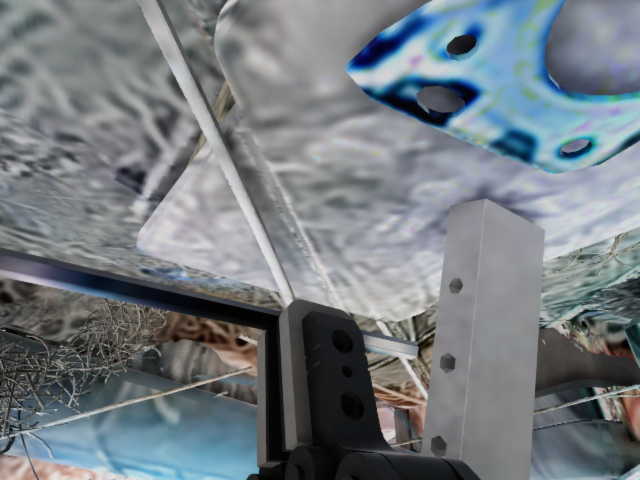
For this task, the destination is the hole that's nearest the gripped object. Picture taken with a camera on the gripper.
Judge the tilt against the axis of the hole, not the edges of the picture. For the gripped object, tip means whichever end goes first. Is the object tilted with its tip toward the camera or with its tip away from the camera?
It's tilted 4.4° with its tip toward the camera.
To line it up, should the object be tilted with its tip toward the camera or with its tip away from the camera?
Tilt it 4.4° with its tip away from the camera.
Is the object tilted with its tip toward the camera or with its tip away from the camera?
It's tilted 4.4° with its tip toward the camera.
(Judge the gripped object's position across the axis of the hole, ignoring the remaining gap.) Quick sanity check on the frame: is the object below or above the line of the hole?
Above
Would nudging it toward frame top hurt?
Yes
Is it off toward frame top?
Yes
